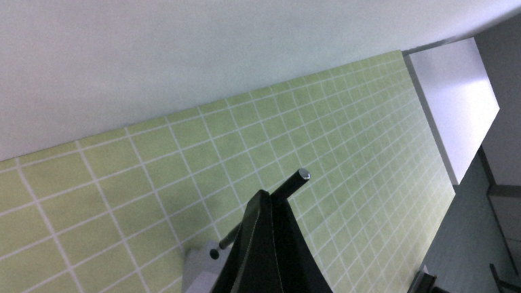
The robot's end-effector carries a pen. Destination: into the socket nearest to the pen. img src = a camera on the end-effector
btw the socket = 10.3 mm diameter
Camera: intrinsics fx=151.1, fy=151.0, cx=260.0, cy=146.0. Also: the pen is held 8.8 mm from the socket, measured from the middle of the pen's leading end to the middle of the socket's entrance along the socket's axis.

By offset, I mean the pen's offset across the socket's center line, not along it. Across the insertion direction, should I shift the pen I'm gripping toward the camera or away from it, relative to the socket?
I should shift it away from the camera.
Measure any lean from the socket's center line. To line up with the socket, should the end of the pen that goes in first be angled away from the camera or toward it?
toward
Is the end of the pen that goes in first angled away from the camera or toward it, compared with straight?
away
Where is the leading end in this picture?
(217, 249)
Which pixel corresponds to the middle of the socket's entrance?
(214, 254)
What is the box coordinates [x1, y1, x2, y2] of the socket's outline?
[210, 249, 218, 259]
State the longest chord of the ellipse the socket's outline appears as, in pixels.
10 px
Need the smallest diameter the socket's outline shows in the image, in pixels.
8 px
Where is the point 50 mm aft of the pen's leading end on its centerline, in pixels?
(238, 230)
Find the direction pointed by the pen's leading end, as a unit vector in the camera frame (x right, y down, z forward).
[-0.51, 0.68, 0.53]
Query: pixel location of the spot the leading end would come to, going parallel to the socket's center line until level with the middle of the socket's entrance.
(212, 255)
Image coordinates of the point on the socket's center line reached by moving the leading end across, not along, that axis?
(219, 248)
